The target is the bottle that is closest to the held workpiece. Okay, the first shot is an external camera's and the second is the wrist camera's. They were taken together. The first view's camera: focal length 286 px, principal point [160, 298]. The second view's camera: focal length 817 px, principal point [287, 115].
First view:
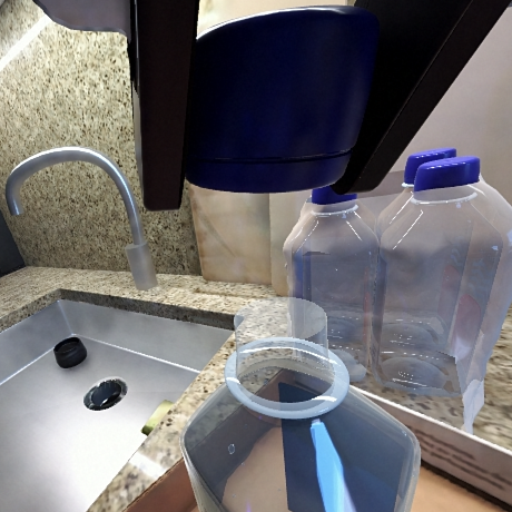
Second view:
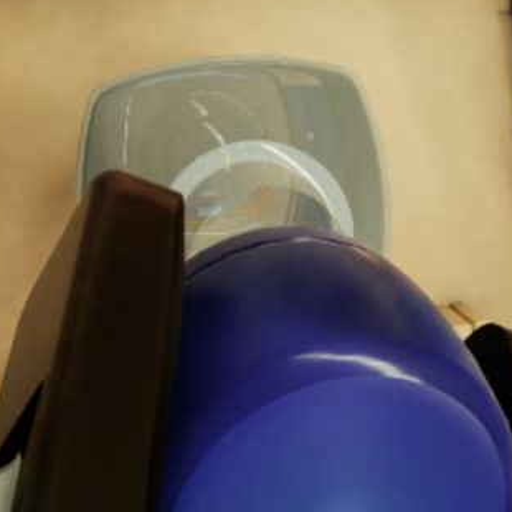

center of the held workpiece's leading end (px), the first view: [257, 175]
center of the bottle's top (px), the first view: [278, 316]
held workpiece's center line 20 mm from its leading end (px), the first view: [273, 47]
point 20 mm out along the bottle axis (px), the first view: [273, 244]
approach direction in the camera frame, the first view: [0.23, 0.88, 0.41]
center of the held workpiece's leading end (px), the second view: [276, 367]
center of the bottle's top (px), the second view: [270, 267]
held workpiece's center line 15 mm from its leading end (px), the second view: [316, 469]
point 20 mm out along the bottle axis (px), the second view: [293, 306]
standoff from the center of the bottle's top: 36.3 mm
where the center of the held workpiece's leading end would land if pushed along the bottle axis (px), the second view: [238, 277]
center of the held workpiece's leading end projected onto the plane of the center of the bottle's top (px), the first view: [270, 325]

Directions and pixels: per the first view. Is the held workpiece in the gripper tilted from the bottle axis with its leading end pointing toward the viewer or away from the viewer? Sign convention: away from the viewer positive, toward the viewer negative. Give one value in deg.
5

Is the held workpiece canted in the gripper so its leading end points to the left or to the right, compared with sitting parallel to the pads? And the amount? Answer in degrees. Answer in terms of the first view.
0 degrees

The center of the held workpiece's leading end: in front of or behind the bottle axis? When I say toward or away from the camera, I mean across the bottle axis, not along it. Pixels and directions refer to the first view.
in front

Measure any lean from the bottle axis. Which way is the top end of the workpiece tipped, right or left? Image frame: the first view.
It's tipped right.

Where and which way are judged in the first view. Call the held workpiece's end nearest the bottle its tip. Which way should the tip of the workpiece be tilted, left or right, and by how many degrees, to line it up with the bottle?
Right, 12 degrees
